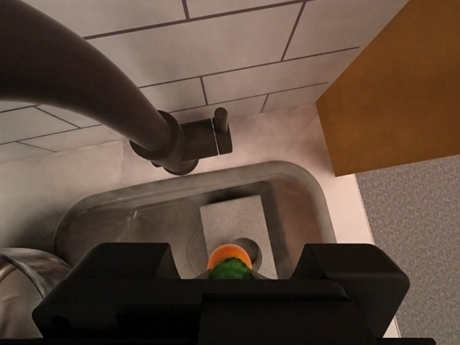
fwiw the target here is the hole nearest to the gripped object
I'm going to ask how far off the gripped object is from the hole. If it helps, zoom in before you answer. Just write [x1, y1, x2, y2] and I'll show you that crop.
[160, 200, 290, 330]
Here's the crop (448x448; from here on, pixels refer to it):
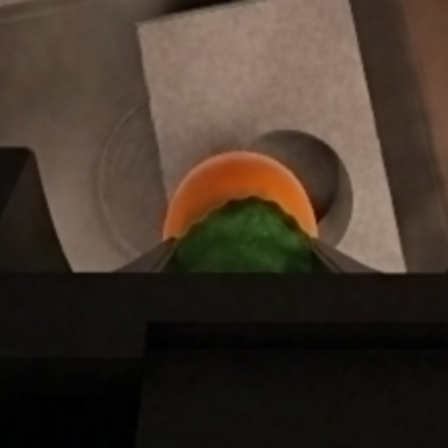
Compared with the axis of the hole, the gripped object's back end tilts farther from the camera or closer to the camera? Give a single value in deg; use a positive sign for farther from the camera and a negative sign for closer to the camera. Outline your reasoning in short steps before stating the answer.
If it were straight, the gripped object would be seen about 18° from end-on
It's seen about 15° from end-on
Its back end leans 18 - 15 = 3° closer to the camera, so its leading end points farther from the camera
Answer: -3
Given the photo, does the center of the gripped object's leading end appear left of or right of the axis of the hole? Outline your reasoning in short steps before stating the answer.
Leading end at (240, 224), hole at (286, 198)
Gap along the axis ≈ 19.7 mm
Pushed straight in, it lands at (239, 200)
Its miss has a component of 46.6 px left
Scale that way ≈ 3.5 px/mm
Offset = 46.6 / 3.5 = 13.3 mm
Answer: Left
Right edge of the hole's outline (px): (352, 188)
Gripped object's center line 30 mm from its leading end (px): (240, 265)
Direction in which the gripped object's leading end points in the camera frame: [0.00, 0.18, 0.98]
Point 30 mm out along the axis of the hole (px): (296, 237)
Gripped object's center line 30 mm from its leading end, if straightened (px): (241, 273)
